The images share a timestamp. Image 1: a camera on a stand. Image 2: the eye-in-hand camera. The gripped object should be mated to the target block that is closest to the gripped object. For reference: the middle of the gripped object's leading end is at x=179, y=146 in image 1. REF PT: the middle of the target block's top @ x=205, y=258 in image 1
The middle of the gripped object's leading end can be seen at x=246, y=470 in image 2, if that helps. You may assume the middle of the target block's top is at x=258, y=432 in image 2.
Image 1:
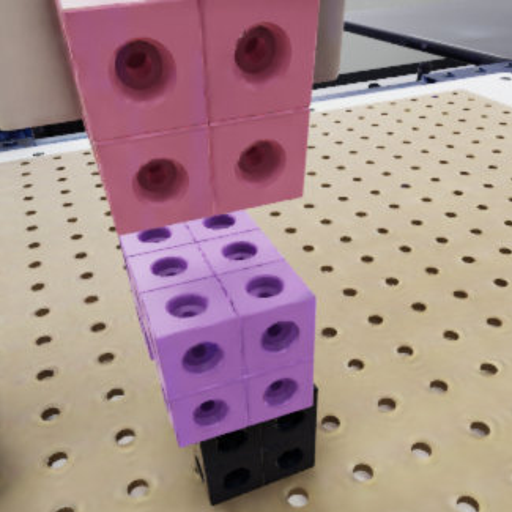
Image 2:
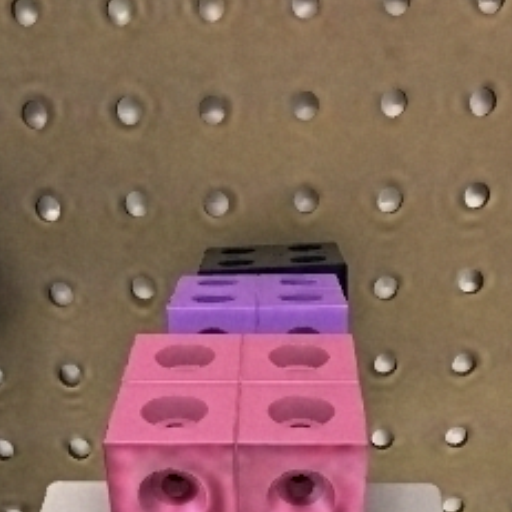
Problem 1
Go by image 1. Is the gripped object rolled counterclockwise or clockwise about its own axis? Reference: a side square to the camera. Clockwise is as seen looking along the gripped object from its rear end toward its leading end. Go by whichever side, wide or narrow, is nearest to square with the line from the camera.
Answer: counterclockwise

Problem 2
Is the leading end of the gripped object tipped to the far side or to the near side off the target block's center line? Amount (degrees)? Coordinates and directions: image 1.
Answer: far side, 10.3°

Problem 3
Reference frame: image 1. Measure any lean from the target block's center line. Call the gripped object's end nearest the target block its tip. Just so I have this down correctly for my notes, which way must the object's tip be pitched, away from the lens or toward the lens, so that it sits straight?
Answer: Toward

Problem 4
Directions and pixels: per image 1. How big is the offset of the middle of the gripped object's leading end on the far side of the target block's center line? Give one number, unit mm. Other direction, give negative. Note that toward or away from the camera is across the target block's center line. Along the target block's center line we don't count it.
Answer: 2.1
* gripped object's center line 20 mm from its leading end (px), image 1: x=168, y=59
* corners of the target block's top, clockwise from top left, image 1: x=114, y=227, x=240, y=202, x=318, y=296, x=153, y=339
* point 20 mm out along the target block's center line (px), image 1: x=196, y=189
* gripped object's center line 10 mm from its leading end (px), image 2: x=244, y=497
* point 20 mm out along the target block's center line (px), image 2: x=258, y=463
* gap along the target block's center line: 30.5 mm
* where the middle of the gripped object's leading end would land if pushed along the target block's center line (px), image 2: x=248, y=422
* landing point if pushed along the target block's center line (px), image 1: x=194, y=255
